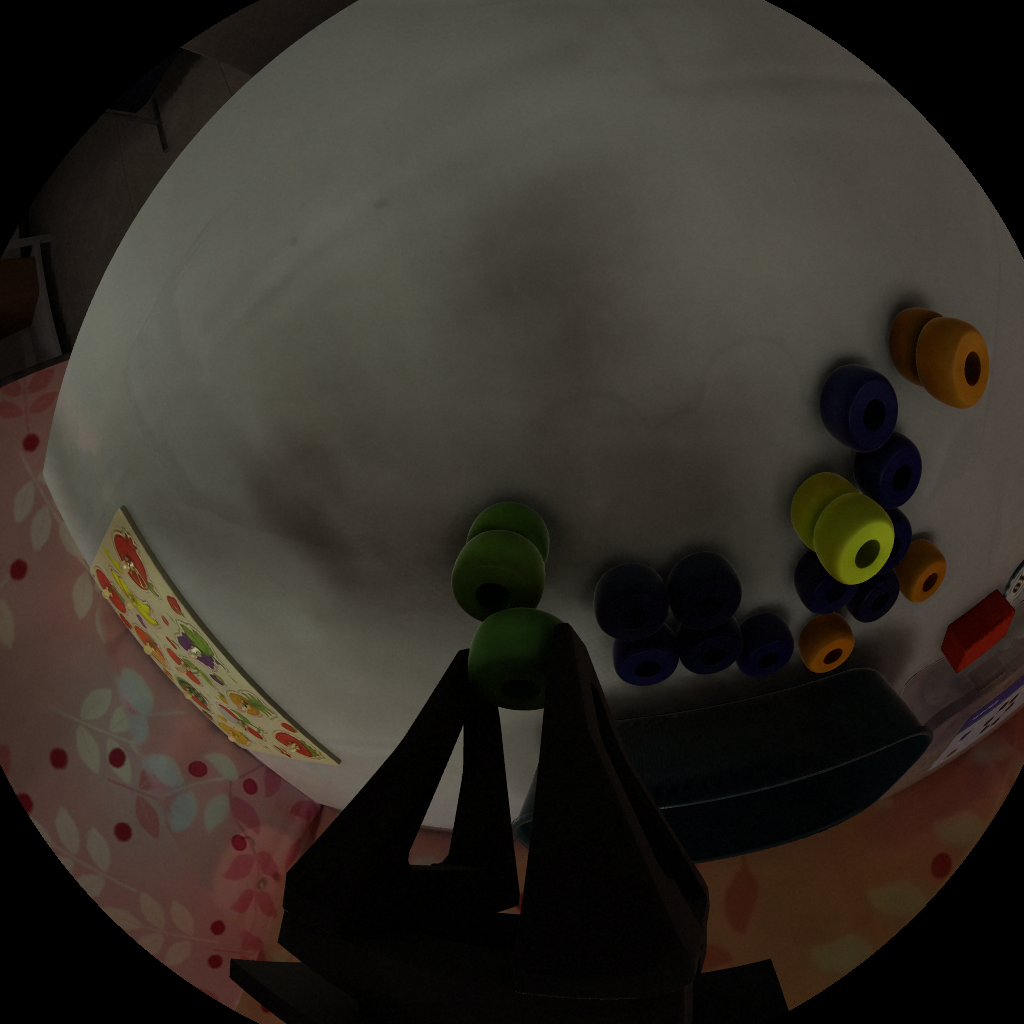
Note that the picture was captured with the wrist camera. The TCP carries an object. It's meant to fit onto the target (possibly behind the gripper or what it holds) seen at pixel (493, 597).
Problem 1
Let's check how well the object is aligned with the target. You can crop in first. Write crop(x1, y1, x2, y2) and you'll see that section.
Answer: crop(370, 520, 630, 780)
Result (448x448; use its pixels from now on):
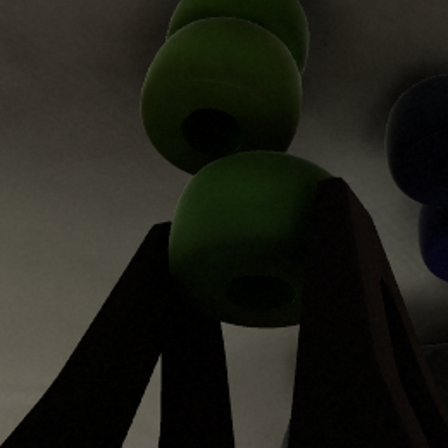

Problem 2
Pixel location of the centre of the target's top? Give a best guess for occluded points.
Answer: [212, 133]

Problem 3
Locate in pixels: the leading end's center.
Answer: [265, 197]

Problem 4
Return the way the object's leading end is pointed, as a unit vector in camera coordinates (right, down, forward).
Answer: [0.07, -0.56, 0.82]

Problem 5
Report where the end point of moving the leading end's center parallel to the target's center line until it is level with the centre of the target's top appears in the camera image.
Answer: [272, 161]

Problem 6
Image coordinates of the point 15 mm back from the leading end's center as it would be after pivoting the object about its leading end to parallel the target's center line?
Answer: [252, 268]

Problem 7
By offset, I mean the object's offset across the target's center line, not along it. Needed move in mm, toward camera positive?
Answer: 3 mm

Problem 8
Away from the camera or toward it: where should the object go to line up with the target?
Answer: Toward it

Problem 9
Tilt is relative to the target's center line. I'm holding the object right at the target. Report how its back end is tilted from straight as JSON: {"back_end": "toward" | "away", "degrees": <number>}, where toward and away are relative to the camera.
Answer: {"back_end": "away", "degrees": 5}

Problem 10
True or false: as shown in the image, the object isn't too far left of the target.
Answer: True

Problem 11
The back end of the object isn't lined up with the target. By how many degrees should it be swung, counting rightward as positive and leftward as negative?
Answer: -6°
